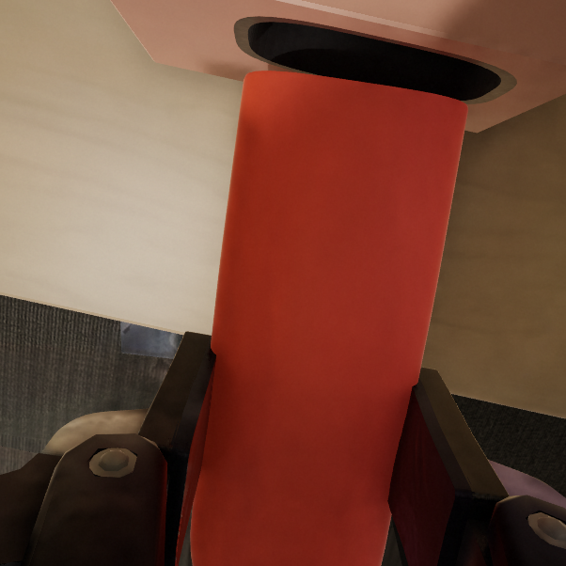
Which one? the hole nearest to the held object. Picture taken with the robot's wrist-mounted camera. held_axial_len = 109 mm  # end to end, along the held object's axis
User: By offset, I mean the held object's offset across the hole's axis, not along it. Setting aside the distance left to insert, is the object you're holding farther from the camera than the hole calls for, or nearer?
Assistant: Farther
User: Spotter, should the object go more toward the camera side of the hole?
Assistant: Yes
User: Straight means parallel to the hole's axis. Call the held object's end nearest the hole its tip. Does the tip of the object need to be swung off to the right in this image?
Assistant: Yes.
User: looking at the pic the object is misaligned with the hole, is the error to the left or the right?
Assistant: to the left
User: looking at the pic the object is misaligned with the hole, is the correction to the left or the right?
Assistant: to the right
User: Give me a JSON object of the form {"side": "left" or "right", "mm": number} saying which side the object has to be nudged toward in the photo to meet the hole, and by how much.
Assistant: {"side": "right", "mm": 2}
